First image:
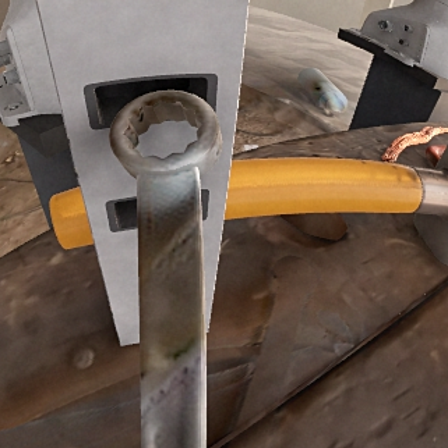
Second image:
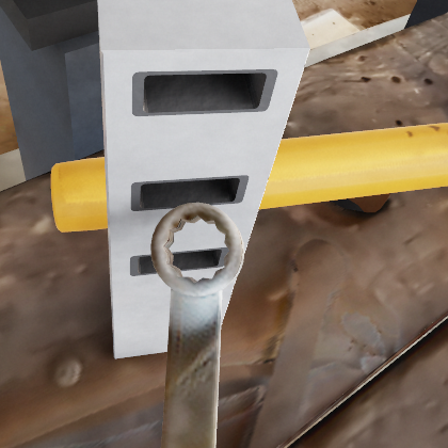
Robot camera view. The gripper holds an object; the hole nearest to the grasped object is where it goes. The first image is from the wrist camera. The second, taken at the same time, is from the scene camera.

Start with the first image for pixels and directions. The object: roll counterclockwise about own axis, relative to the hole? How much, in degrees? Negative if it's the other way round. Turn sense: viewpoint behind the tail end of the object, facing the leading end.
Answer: +15
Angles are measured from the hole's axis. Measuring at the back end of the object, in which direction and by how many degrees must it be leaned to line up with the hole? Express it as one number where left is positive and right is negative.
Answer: -17°
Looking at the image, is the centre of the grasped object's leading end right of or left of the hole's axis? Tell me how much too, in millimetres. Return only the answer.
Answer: Right, 2 mm
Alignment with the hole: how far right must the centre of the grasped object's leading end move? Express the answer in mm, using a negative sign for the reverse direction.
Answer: -2
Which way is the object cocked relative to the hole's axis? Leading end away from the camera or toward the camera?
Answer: Toward
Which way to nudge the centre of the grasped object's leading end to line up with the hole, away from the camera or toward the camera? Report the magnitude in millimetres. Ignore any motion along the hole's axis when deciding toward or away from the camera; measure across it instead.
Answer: Away, 1 mm
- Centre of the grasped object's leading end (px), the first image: (164, 99)
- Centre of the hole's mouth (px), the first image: (152, 99)
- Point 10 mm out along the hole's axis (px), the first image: (159, 116)
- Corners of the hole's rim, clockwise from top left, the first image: (93, 87), (207, 77), (206, 115), (100, 125)
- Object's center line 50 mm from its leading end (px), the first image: (164, 315)
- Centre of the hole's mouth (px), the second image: (189, 193)
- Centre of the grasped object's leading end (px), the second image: (200, 204)
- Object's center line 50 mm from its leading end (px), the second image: (183, 424)
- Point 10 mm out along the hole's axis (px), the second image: (195, 227)
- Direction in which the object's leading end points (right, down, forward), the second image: [0.06, -0.97, 0.23]
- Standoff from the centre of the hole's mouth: 4 mm
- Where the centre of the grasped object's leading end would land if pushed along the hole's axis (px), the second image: (197, 189)
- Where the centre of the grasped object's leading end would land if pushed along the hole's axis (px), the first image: (160, 92)
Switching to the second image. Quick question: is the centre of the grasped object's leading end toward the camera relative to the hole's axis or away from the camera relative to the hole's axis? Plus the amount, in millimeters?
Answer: Toward, 1 mm
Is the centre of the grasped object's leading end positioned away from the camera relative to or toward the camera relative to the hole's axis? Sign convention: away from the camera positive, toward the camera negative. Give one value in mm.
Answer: -1
